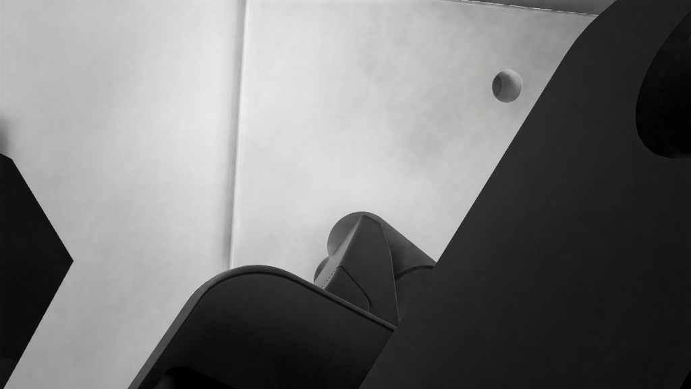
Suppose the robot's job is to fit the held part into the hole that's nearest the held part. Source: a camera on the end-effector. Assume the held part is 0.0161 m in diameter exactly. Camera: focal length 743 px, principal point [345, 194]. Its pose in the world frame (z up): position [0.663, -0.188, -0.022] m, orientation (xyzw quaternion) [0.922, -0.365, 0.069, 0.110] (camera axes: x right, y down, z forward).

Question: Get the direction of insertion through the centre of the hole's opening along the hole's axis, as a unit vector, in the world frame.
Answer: [0.00, 0.00, -1.00]
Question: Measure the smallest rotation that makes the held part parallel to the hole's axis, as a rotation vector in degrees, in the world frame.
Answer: [-1, 1, 0]
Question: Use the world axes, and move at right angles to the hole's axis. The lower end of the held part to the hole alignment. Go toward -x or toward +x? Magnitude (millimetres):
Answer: 10.0 mm -x
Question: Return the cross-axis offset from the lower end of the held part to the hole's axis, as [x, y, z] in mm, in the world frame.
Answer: [-10.0, -15.2, 0.0]
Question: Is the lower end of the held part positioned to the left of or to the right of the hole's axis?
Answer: Left
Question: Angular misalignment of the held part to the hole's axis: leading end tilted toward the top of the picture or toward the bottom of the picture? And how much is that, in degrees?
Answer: 1° up
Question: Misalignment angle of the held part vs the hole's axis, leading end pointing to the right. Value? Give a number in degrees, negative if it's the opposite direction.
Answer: 0
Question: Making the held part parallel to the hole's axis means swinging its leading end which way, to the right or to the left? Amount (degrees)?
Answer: 0°
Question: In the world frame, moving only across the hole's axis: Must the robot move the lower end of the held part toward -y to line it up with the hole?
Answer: Yes
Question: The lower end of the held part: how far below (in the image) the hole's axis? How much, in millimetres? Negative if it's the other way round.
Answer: -18.0
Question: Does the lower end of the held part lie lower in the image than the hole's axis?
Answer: No
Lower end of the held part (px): [360, 244]
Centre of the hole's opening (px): [343, 280]
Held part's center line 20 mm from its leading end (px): [381, 266]
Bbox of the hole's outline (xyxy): [314, 251, 371, 308]
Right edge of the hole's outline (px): [372, 278]
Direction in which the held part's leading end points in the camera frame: [-0.21, -0.17, 0.96]
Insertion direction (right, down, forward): [-0.21, -0.15, 0.97]
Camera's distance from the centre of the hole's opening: 21.4 cm
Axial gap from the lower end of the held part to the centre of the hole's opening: 33.0 mm
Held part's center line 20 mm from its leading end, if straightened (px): [381, 264]
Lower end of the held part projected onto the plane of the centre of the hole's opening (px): [333, 218]
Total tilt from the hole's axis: 1°
